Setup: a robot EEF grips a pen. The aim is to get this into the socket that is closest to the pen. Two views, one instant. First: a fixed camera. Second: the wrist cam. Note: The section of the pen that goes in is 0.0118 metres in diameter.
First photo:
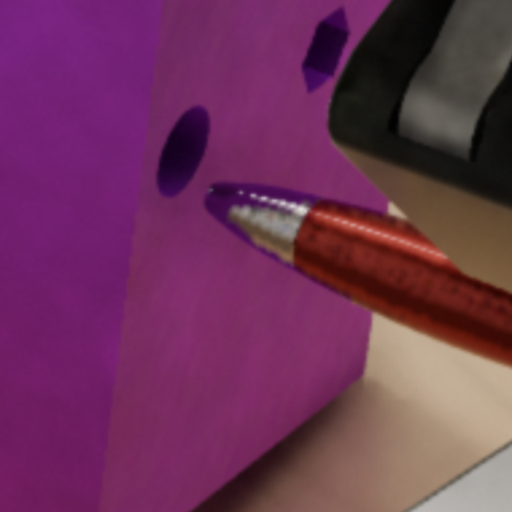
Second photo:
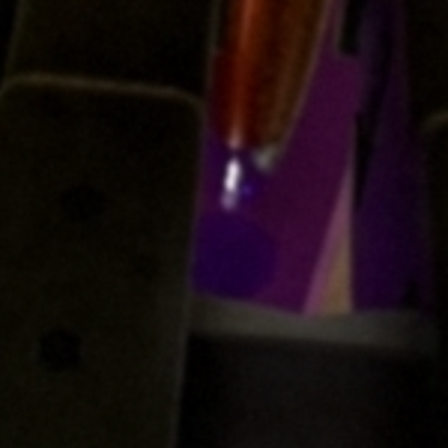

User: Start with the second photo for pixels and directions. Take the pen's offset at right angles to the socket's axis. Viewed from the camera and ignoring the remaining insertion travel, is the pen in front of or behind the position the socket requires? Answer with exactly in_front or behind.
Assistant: behind
